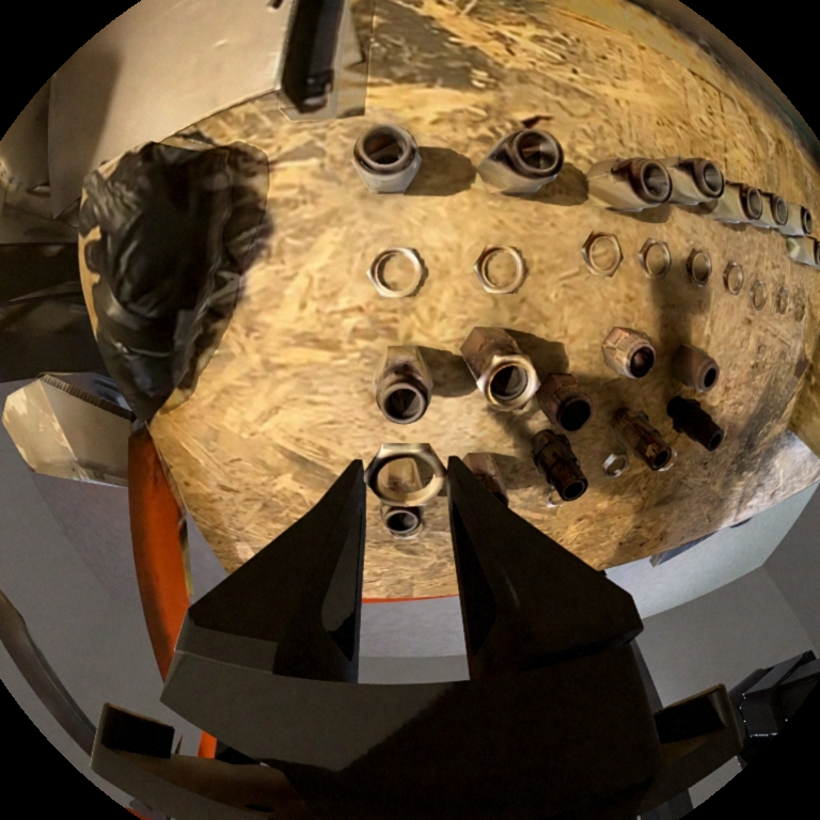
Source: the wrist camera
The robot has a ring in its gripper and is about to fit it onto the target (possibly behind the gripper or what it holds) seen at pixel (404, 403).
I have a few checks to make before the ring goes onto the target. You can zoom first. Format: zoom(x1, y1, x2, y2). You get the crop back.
zoom(300, 320, 520, 540)
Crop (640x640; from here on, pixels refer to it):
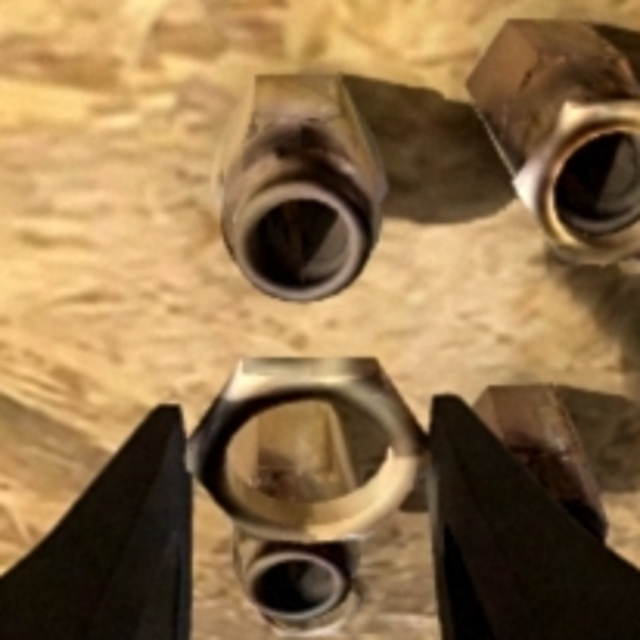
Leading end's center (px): [308, 444]
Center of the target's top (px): [302, 242]
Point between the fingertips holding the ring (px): [308, 439]
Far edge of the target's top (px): [305, 303]
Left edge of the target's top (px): [231, 246]
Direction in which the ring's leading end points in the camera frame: [-0.03, -0.50, 0.87]
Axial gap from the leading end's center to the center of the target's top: 41 mm
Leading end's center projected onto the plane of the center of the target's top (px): [299, 274]
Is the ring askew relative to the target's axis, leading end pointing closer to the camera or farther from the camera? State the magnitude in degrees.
Closer, 2°
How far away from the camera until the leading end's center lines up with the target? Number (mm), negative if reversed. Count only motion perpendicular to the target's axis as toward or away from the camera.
-6
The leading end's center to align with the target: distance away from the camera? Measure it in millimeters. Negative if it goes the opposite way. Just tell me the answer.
-6
